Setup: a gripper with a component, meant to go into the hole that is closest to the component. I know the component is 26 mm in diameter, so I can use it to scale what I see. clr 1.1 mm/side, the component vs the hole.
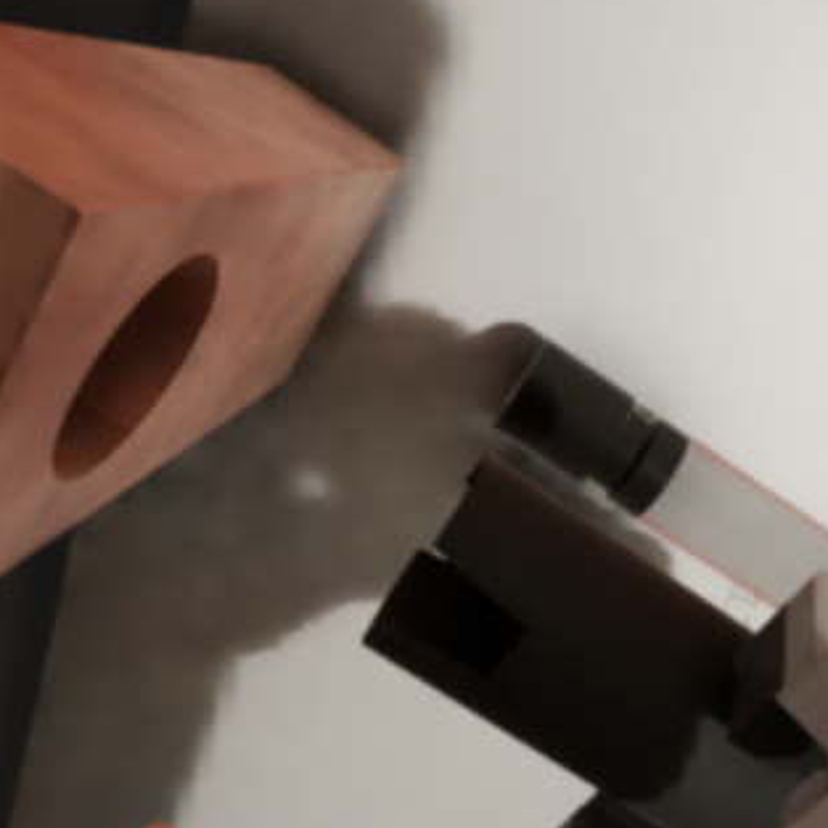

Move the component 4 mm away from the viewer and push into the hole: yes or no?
No. That move goes the wrong way. Move the component 4 mm toward the viewer. Then slide it straight in.
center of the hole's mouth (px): x=140, y=368
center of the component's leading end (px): x=424, y=547
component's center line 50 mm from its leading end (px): x=767, y=768
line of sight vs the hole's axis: 75.4 degrees
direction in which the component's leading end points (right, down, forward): [-0.81, -0.55, -0.19]
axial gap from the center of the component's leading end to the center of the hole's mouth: 35 mm
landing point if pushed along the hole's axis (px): x=147, y=377
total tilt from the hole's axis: 1.5 degrees
